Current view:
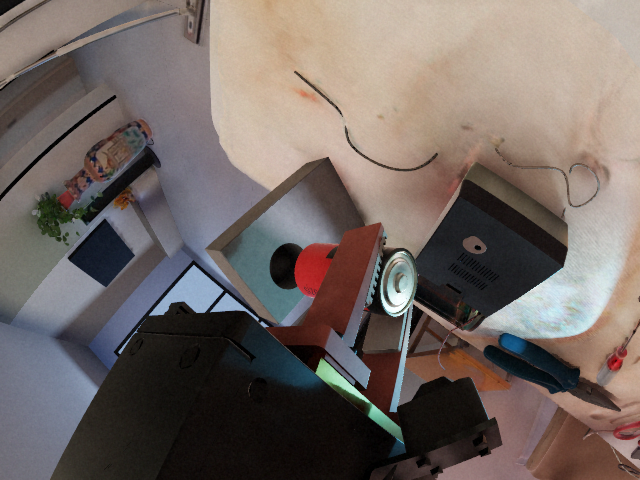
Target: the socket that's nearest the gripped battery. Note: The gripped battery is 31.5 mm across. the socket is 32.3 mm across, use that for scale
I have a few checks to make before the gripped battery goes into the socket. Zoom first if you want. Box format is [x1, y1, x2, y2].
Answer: [230, 150, 470, 390]
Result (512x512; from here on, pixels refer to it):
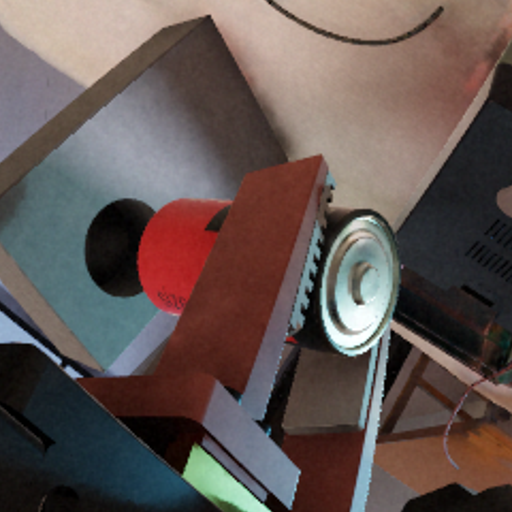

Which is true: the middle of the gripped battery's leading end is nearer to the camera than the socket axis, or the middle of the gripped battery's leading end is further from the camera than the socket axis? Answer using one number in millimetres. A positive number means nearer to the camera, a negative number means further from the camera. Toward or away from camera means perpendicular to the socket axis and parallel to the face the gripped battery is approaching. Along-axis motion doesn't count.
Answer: +9.3

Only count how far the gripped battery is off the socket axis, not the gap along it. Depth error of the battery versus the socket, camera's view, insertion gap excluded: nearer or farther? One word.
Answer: nearer

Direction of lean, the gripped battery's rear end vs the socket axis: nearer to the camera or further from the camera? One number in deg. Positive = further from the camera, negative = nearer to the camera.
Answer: +1

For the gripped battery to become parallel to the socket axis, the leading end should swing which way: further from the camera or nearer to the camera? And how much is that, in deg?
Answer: Further, 1 degree

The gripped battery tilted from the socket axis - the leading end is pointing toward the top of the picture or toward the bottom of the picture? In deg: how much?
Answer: Up, 1 degree

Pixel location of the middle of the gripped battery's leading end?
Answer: (183, 256)

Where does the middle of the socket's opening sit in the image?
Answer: (127, 248)

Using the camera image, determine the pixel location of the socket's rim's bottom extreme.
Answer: (120, 297)

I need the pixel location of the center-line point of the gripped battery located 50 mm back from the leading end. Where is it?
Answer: (334, 279)

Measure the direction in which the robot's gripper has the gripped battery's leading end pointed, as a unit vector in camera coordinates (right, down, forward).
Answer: [-0.66, -0.03, 0.75]

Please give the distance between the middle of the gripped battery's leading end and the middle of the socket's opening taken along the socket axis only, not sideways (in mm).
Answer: 40.3 mm

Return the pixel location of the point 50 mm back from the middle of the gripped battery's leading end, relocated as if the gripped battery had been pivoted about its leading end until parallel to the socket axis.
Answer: (332, 276)

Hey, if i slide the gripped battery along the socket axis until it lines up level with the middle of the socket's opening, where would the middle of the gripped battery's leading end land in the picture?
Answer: (103, 244)
